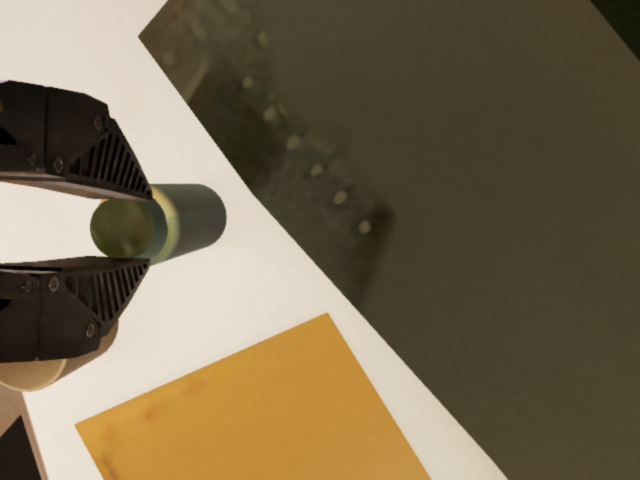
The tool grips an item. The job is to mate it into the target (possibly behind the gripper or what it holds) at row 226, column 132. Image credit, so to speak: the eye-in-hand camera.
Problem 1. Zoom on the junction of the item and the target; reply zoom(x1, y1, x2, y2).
zoom(60, 170, 190, 300)
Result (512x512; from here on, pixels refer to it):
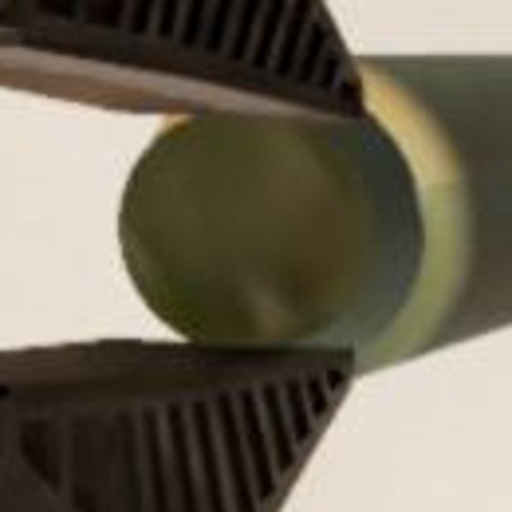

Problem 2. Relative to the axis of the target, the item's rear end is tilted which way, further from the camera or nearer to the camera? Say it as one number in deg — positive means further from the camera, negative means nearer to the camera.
-3.6

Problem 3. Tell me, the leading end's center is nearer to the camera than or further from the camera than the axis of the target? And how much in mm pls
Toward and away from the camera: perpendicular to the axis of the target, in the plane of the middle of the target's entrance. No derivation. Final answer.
0 mm
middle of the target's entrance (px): [287, 224]
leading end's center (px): [263, 227]
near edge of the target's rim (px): [421, 201]
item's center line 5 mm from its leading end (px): [239, 232]
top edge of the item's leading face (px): [238, 111]
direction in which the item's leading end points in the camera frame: [0.10, -0.11, 0.99]
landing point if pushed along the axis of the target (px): [285, 224]
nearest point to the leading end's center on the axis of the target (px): [265, 227]
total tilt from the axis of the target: 3.6 degrees
